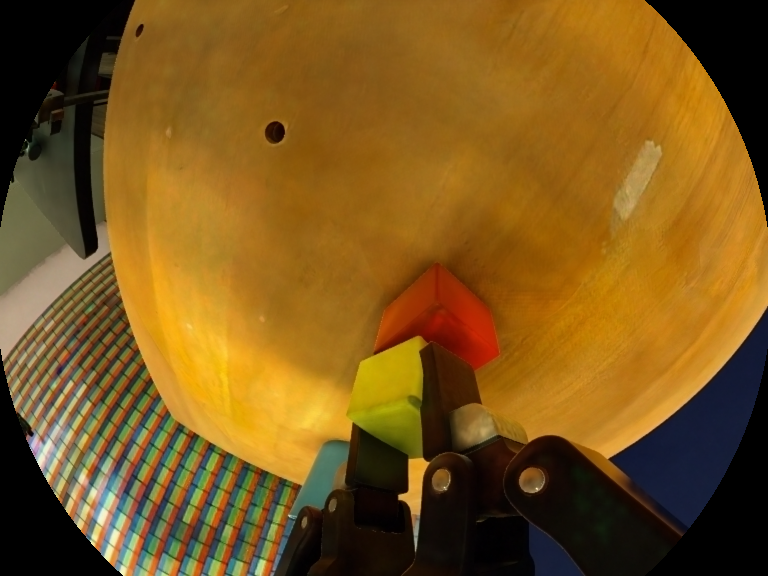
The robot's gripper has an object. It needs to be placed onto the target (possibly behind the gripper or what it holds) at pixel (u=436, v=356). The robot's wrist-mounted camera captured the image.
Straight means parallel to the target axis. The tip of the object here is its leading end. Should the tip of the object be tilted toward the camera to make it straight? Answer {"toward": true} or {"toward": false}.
{"toward": true}

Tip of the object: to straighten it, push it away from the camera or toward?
Toward

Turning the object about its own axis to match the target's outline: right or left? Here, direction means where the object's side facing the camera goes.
left

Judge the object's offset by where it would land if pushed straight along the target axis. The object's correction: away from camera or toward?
Toward the camera.

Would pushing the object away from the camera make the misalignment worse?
Yes

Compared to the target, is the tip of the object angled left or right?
Right.

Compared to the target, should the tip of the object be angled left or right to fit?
Left.

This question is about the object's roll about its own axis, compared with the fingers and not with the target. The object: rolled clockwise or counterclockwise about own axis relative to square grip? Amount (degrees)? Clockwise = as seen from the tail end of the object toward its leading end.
8 degrees clockwise

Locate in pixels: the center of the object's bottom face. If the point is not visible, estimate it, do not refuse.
(415,374)

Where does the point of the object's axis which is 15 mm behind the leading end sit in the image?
(408,405)

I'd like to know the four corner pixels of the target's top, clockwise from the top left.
(370,355), (437,301), (503,354), (435,395)

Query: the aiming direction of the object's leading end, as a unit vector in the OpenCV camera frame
[0.23, -0.49, 0.84]

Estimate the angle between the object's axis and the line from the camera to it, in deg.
49

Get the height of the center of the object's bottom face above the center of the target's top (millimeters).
4.9

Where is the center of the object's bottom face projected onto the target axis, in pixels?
(436,366)

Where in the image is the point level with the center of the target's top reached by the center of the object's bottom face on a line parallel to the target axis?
(416,365)
